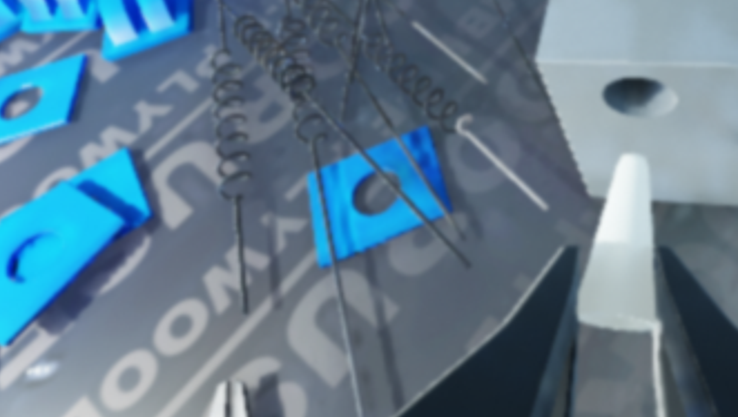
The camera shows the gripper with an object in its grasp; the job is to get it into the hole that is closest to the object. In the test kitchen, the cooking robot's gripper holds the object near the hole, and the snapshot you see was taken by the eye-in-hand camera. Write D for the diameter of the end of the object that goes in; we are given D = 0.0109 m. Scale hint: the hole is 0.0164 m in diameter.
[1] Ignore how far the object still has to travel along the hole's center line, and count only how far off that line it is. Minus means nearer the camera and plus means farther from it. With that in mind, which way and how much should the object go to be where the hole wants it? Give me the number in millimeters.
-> -3 mm
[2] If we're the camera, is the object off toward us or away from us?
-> away from us
